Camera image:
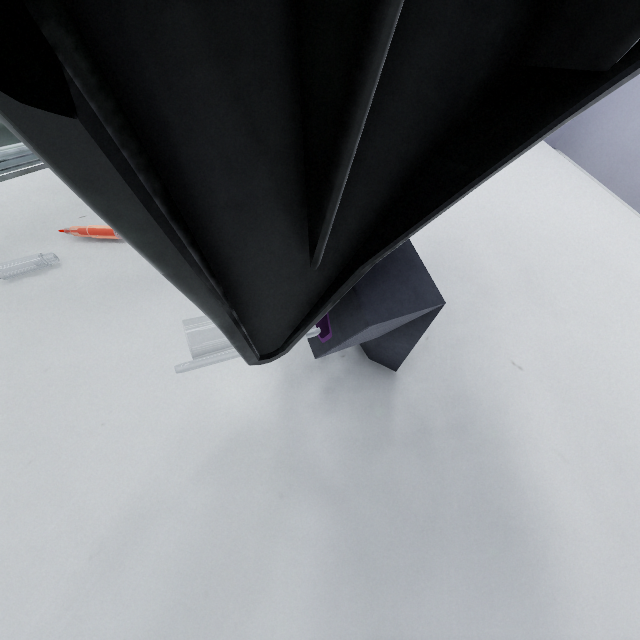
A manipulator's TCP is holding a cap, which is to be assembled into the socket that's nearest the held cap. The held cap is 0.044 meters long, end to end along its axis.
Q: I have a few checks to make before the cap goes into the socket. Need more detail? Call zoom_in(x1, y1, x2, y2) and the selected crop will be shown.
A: zoom_in(100, 190, 370, 460)
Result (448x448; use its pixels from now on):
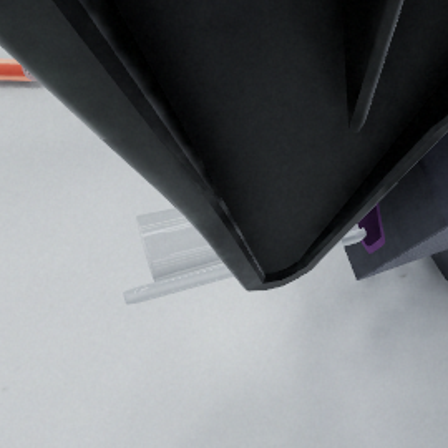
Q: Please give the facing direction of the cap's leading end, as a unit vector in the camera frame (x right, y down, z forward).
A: [0.85, -0.23, 0.48]
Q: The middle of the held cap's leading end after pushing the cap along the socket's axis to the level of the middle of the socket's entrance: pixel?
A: [357, 205]
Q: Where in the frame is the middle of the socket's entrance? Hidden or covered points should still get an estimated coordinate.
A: [359, 205]
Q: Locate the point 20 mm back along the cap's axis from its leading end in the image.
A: [261, 229]
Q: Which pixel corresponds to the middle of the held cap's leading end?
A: [350, 207]
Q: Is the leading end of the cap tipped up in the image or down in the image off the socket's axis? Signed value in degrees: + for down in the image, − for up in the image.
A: -1
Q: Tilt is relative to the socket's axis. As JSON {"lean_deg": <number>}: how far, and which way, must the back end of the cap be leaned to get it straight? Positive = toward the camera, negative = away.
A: {"lean_deg": 3}
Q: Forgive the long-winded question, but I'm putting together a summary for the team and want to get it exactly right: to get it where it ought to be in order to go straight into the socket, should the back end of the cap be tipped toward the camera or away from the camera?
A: Toward
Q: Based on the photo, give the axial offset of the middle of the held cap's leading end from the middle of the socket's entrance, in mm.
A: 2
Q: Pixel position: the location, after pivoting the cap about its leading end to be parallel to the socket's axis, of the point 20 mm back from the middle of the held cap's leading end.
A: [262, 227]
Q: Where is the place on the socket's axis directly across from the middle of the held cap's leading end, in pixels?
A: [351, 207]
